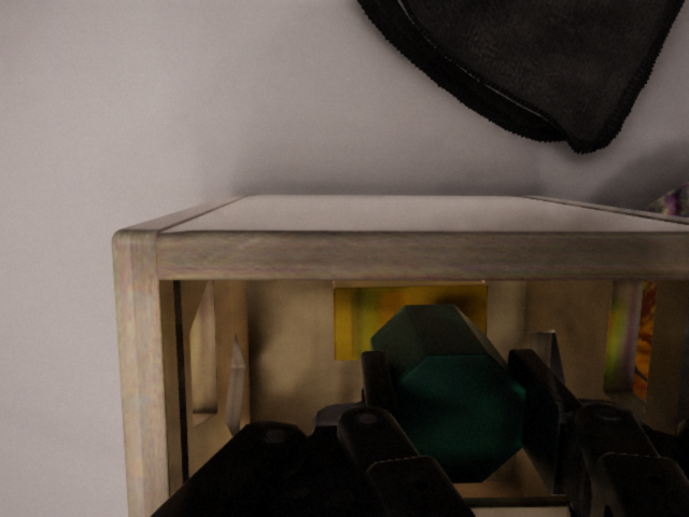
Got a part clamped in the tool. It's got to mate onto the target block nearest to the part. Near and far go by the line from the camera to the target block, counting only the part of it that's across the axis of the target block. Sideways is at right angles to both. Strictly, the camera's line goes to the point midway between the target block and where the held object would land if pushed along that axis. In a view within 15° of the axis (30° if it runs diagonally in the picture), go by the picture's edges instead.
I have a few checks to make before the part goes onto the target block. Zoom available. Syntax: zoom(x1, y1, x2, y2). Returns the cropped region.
zoom(290, 170, 540, 420)
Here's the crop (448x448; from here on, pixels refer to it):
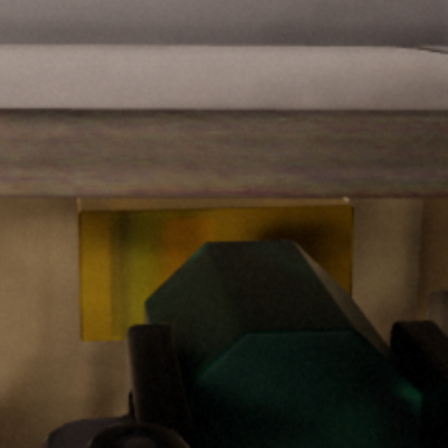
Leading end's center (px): x=245, y=337
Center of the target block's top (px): x=216, y=274
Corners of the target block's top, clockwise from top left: x=77, y=210, x=355, y=204, x=352, y=336, x=80, y=343
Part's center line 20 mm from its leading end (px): x=265, y=387
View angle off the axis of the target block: 18 degrees
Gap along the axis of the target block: 35 mm
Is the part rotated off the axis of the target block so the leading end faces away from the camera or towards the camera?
Towards
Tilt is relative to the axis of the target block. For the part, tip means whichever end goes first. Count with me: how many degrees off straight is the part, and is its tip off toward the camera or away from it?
4 degrees, toward the camera.
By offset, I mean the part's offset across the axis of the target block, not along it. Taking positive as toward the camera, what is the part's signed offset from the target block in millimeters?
-2 mm
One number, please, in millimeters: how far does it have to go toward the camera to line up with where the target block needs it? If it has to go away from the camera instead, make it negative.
+2 mm
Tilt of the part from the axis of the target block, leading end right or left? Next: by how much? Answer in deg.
2 degrees right
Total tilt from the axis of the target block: 5 degrees
